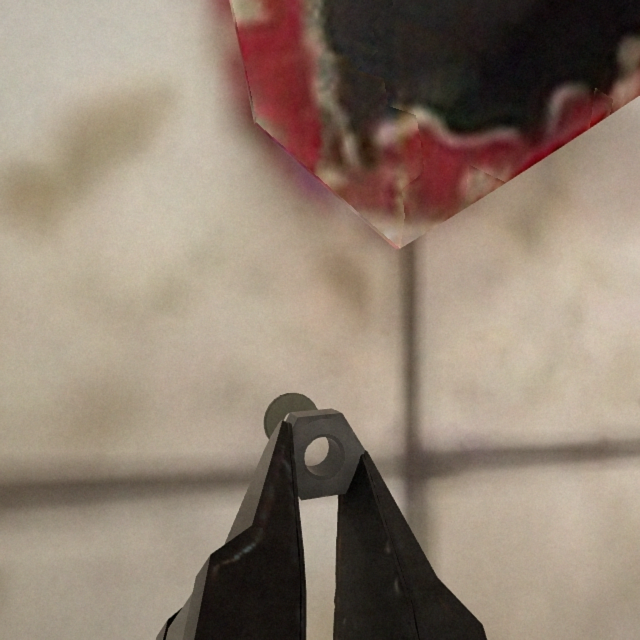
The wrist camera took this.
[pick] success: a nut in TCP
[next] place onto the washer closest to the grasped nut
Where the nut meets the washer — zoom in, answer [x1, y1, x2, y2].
[140, 320, 370, 550]
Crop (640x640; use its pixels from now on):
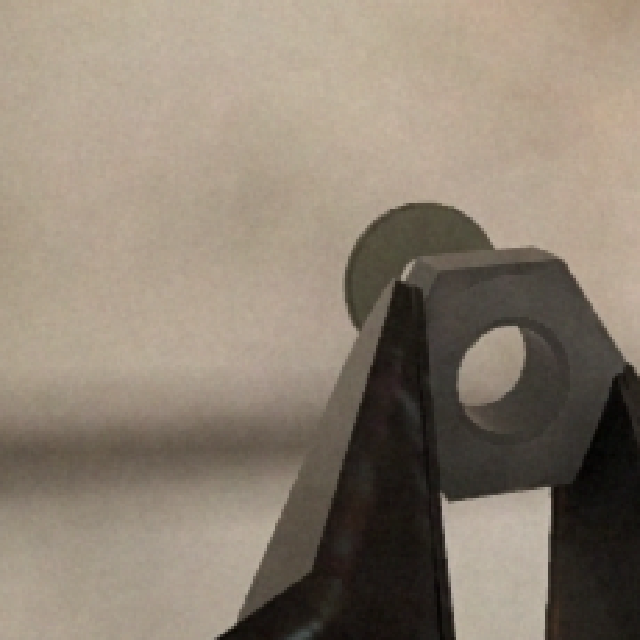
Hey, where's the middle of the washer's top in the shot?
(427, 284)
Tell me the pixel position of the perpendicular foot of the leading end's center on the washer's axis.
(561, 315)
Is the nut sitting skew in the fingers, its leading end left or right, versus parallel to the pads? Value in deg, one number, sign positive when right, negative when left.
-0.1
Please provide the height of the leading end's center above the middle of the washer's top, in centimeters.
3.4
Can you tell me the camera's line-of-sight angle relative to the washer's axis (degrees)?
17.8
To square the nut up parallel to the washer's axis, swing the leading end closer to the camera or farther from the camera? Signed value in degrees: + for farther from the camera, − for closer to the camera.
-1.5
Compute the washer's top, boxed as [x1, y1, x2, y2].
[348, 202, 502, 366]
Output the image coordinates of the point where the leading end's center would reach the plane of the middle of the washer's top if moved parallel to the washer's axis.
(360, 312)
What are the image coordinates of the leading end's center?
(476, 354)
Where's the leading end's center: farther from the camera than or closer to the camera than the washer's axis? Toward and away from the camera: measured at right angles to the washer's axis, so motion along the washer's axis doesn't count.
Closer
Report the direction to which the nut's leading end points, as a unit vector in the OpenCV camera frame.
[-0.30, 0.05, 0.95]
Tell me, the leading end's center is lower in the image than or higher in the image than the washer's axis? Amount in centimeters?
0.4 cm lower
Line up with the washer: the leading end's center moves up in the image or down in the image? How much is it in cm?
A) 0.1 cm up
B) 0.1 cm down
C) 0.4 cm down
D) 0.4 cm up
D
